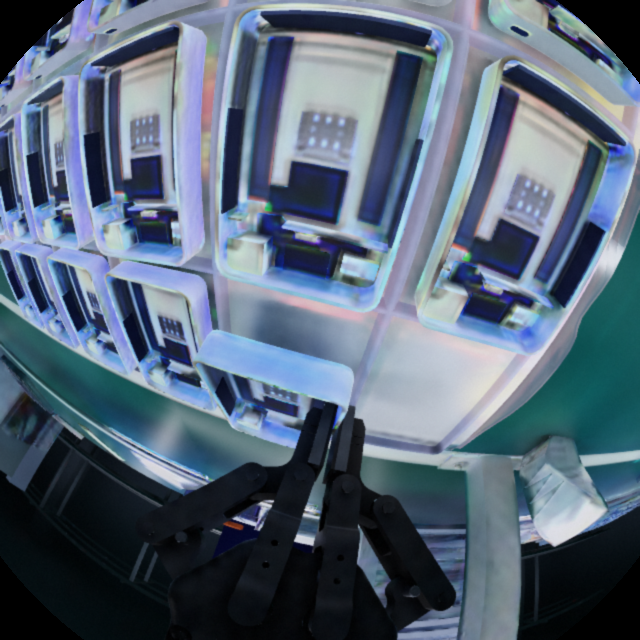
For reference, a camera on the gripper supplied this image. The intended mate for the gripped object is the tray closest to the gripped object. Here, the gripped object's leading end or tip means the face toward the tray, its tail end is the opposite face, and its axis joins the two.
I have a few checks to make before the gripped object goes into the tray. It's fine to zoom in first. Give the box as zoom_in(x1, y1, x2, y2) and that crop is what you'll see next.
zoom_in(150, 220, 430, 500)
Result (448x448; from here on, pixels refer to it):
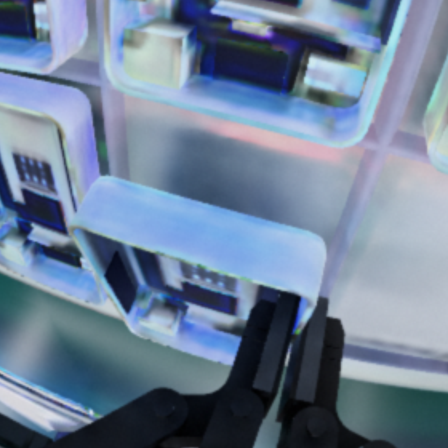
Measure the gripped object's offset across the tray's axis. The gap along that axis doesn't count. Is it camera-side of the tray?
No.
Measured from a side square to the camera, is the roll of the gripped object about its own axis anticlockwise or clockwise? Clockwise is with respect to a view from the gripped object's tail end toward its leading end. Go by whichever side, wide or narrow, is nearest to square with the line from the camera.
Anticlockwise
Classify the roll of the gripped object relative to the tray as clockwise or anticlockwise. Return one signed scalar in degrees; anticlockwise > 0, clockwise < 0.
0
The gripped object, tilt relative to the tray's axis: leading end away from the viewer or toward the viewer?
Toward
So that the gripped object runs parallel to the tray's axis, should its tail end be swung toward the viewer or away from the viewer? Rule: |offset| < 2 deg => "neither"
Toward
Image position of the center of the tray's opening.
(221, 249)
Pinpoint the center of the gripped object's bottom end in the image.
(210, 278)
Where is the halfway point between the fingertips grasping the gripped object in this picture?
(295, 324)
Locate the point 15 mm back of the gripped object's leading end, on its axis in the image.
(197, 315)
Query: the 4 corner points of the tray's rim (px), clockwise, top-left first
(108, 88), (376, 150), (297, 346), (135, 301)
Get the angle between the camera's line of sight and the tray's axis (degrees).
52 deg
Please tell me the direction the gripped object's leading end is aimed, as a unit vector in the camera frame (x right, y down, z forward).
[0.24, -0.74, 0.62]
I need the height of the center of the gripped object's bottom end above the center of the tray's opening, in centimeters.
1.15 cm
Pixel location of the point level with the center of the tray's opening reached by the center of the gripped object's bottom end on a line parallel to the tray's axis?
(219, 255)
